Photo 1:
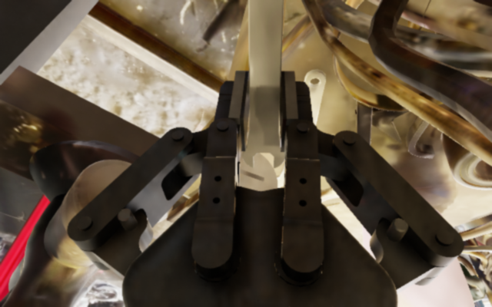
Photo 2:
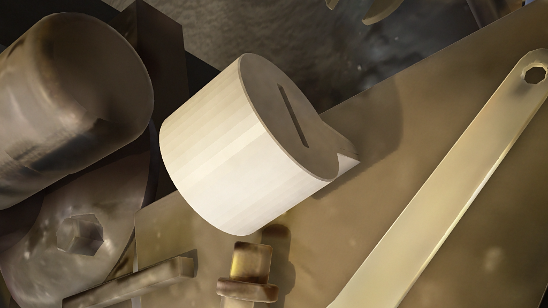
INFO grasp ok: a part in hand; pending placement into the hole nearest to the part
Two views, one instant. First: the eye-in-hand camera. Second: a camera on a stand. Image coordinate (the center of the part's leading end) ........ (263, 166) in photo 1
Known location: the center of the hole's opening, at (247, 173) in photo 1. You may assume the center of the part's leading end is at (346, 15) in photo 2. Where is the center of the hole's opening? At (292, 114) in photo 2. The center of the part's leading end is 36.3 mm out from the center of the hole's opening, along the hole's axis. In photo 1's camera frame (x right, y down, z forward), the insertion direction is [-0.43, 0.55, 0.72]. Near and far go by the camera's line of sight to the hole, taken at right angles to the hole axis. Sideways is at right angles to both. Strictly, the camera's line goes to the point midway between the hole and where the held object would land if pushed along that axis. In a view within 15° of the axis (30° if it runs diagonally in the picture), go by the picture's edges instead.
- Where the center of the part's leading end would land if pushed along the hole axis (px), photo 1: (240, 192)
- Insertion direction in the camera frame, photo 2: [-0.75, 0.54, 0.39]

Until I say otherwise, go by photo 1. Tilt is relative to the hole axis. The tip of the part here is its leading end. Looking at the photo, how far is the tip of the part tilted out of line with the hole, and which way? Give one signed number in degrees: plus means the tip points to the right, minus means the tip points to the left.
25°

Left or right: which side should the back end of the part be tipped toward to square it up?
Right
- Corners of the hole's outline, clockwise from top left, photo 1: (231, 165), (264, 177), (263, 181), (230, 170)
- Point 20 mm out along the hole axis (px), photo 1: (259, 160)
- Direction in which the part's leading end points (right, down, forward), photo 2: [-0.53, 0.84, 0.10]

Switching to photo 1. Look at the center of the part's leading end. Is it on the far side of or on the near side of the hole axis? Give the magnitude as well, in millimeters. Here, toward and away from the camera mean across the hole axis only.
18 mm to the near side

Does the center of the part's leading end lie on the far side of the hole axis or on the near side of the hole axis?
Near side
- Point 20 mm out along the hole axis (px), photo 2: (338, 80)
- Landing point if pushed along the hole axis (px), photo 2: (256, 87)
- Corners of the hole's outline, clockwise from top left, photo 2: (276, 82), (282, 86), (309, 148), (303, 145)

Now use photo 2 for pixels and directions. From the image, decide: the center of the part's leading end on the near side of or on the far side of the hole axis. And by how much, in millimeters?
12 mm to the near side

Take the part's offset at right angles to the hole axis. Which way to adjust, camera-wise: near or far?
Far.

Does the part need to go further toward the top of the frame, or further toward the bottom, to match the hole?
Further toward the bottom

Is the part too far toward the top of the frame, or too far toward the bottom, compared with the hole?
Too far toward the top
